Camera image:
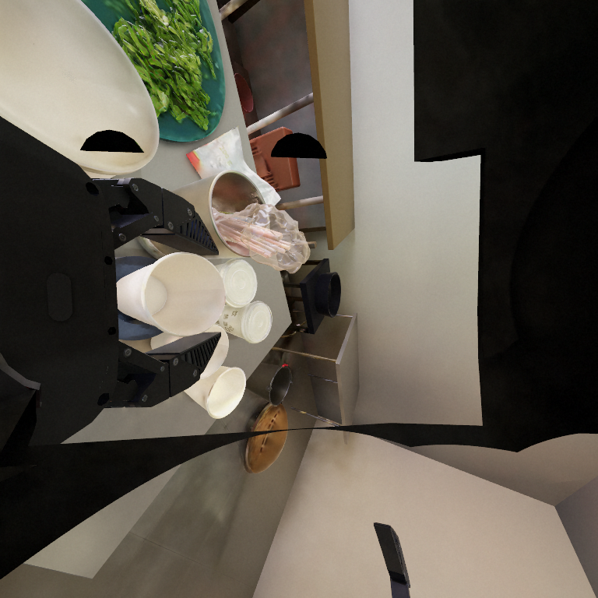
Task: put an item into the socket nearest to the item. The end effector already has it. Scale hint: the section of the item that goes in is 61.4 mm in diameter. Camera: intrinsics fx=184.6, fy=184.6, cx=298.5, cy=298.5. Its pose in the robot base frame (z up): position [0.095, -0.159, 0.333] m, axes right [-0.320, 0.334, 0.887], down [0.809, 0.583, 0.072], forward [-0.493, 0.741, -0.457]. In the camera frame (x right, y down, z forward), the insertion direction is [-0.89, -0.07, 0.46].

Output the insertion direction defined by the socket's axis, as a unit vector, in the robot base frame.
[0.00, 0.00, -1.00]
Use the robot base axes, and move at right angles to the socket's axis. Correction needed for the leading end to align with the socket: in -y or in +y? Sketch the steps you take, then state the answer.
Move down in the image ≈ 3.5 mm, along [0.89, 0.45, 0.00]
Move away from the camera ≈ 5.0 mm, along [-0.45, 0.89, 0.00]
y: 3.5 × 0.45 + 5.0 × 0.89 = 6.0 mm
=> +y
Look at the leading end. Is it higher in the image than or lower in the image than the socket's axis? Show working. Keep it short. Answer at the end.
Leading end at [141, 295], socket at [144, 298]
Gap along the axis ≈ 2.8 mm
Pushed straight in, it lands at [139, 295]
Its miss has a component of 2.9 px up in the image
Scale that way ≈ 0.83 px/mm
Offset = 2.9 / 0.83 = 3.5 mm
=> higher
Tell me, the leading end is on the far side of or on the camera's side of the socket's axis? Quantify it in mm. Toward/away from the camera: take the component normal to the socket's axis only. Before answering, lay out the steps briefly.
Leading end at [141, 295], socket at [144, 298]
Gap along the axis ≈ 2.8 mm
Pushed straight in, it lands at [139, 295]
Its miss has a component of 4.9 px towards the camera
Scale that way ≈ 0.99 px/mm
Offset = 4.9 / 0.99 = 4.9 mm
=> camera's side, 4.9 mm
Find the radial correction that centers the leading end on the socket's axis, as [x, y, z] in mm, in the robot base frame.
[0.9, 6.0, 0.0]
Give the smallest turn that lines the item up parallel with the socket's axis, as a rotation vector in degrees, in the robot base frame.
[-2, 3, 0]
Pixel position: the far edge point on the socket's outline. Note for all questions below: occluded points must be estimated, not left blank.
[171, 302]
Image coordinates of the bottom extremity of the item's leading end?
[136, 317]
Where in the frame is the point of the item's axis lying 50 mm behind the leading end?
[164, 295]
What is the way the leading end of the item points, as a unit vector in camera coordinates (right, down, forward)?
[-0.89, 0.00, 0.46]
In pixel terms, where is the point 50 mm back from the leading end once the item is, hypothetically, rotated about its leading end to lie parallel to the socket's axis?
[164, 298]
